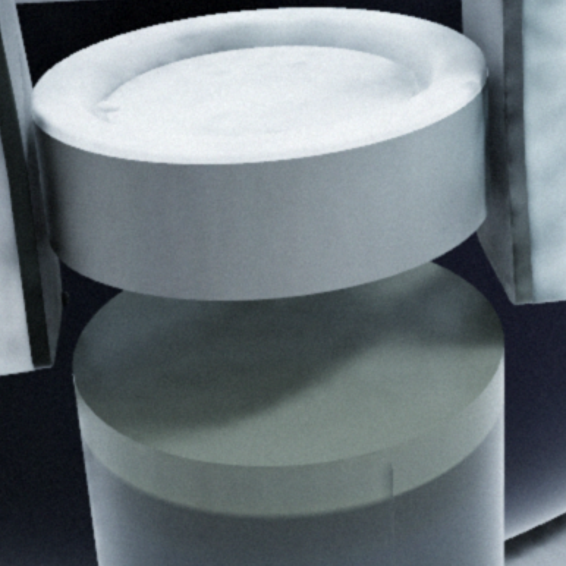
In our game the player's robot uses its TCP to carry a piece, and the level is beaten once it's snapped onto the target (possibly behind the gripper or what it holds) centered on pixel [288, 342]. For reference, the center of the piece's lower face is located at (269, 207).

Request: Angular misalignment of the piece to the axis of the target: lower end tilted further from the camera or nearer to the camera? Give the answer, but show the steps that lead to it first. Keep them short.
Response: Lower end at (269, 207)
10 mm back along its center line: (260, 103)
If it were straight, that would be at (261, 107)
The difference has a component of 4.2 px further from the camera
At about 4.58 px/mm, that's 4.2 / 4.58 = 0.9 mm
Its top leans asin(0.9 / 10) = 5° that way, so its lower end points nearer to the camera
So: Nearer
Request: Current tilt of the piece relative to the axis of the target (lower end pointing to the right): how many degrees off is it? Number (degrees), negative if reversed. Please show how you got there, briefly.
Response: Lower end at (269, 207)
10 mm back along its center line: (260, 103)
If it were straight, that would be at (261, 107)
The difference has a component of 1.4 px to the left
At about 11.21 px/mm, that's 1.4 / 11.21 = 0.1 mm
Its top leans asin(0.1 / 10) = 1° that way, so its lower end points to the right
So: 1
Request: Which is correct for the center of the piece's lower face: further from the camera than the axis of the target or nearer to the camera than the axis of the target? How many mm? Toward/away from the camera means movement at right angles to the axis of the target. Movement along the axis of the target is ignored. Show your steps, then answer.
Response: Lower end at (269, 207), target at (288, 342)
Gap along the axis ≈ 12.9 mm
Pushed straight on, it lands at (279, 328)
Its miss has a component of 14.7 px further from the camera
Scale that way ≈ 5.41 px/mm
Offset = 14.7 / 5.41 = 2.7 mm
So: 2.7 mm further
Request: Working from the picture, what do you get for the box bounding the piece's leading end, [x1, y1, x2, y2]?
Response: [48, 131, 489, 300]
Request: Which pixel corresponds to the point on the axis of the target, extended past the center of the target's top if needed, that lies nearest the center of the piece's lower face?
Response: (278, 220)
